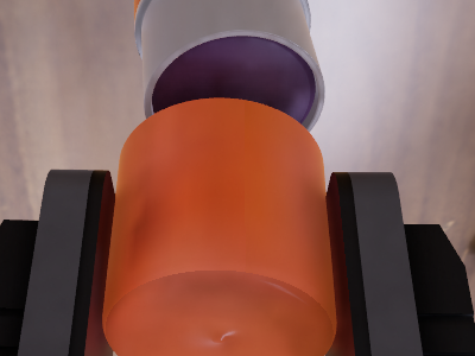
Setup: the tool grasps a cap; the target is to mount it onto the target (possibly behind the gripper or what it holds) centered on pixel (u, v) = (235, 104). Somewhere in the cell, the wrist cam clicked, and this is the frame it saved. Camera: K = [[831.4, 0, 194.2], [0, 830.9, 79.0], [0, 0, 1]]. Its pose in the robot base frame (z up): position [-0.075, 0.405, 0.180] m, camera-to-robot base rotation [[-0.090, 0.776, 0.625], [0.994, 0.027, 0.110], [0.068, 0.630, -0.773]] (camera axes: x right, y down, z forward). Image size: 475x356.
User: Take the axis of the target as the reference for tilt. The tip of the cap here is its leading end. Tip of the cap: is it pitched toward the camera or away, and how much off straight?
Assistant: Toward, 3°
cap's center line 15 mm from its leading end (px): [219, 265]
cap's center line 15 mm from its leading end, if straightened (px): [232, 260]

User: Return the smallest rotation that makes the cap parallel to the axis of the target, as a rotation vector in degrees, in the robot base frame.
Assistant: [-6, -4, 0]

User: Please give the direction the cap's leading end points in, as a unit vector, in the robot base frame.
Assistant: [-0.07, 0.10, -0.99]
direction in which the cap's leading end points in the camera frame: [0.03, -0.68, 0.74]

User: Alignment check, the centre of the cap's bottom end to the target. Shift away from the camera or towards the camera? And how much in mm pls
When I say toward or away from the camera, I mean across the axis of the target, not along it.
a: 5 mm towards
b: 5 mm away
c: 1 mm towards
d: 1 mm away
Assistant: a
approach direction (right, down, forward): [-0.07, -0.63, 0.77]
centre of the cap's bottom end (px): [220, 170]

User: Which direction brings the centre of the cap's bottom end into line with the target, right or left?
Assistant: right
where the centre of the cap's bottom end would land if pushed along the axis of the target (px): [216, 133]

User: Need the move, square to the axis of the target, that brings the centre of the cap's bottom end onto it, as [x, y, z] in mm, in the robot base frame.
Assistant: [-5.4, 2.0, 0.0]
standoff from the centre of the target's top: 7 mm

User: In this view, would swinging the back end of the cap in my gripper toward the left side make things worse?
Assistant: Yes

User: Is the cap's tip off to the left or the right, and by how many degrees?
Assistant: The right, 6°
